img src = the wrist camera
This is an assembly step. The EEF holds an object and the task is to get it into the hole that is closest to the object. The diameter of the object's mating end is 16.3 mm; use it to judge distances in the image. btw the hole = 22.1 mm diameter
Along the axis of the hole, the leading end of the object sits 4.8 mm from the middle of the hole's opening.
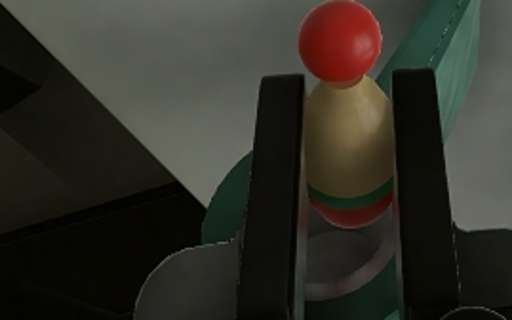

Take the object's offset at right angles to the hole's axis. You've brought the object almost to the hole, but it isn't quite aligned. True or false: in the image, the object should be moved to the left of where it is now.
True

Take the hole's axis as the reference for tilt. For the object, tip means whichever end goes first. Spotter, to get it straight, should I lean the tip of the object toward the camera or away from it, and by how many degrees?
Away from the camera, 2°

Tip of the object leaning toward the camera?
Yes

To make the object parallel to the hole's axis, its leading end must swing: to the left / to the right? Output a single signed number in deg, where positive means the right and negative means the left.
0
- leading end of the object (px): (354, 196)
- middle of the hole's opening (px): (323, 217)
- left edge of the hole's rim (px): (256, 231)
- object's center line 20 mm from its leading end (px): (346, 114)
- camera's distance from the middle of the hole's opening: 13.5 cm
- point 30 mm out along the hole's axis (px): (305, 100)
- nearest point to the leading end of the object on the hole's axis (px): (320, 201)
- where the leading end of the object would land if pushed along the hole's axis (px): (355, 212)
